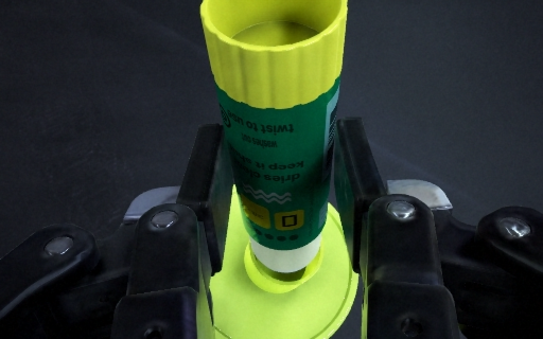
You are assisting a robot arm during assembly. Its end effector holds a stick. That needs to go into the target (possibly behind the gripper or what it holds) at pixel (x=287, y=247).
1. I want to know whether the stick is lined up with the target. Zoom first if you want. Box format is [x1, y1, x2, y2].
[180, 20, 490, 330]
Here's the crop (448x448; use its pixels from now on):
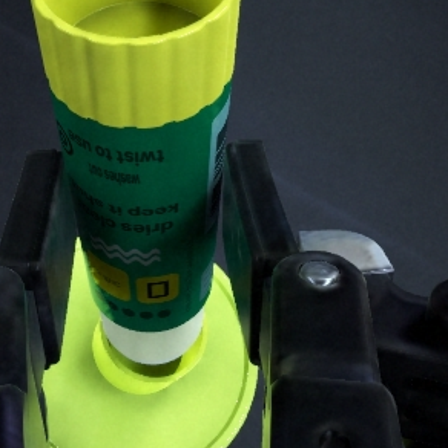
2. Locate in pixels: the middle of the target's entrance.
x=154, y=327
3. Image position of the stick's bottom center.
x=152, y=322
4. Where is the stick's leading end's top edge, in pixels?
x=152, y=283
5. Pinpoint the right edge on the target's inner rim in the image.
x=203, y=328
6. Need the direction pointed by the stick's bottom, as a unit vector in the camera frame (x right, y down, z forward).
[0.05, 0.58, 0.81]
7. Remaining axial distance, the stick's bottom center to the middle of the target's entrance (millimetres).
6 mm
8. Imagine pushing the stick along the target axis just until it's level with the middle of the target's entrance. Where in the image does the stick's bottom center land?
x=149, y=327
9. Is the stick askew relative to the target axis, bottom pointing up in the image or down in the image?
Down
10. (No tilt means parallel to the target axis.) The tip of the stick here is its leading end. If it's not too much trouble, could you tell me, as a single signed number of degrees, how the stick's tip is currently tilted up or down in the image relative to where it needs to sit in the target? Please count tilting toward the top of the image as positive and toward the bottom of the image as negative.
-14°
